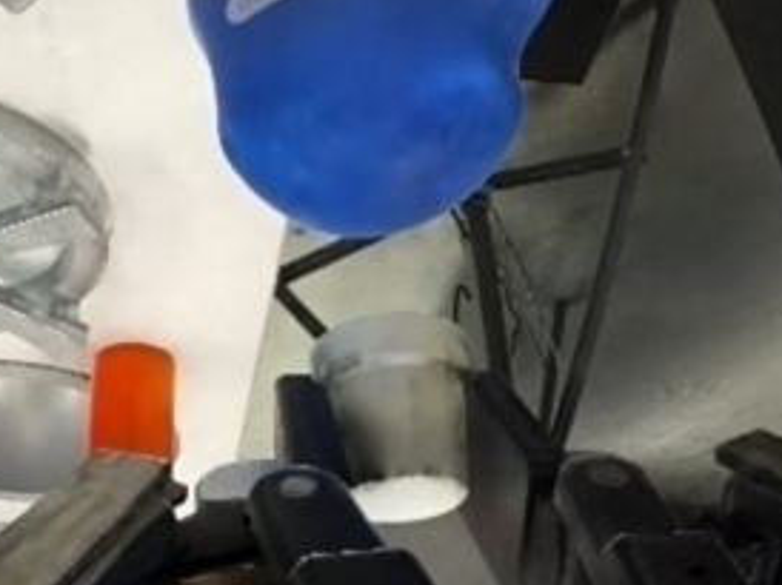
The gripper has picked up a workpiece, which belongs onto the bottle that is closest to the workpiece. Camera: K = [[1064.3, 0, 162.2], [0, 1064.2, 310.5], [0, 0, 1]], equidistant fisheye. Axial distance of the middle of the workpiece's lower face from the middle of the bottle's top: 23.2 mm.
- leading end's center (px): [389, 351]
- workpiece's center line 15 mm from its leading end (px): [398, 439]
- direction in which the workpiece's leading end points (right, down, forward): [0.01, -0.86, 0.51]
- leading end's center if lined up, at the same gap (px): [406, 333]
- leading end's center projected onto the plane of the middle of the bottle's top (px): [378, 229]
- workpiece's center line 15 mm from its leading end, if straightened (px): [396, 439]

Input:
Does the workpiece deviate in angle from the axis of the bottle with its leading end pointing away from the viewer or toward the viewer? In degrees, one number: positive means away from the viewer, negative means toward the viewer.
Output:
-1

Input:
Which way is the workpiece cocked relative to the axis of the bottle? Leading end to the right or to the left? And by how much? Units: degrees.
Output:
1° left

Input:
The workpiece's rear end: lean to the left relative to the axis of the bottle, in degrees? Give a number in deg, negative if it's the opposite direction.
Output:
-1

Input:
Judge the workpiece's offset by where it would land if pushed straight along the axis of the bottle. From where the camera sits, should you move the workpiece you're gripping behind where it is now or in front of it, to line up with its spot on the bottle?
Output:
In front
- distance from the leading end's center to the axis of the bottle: 6 mm
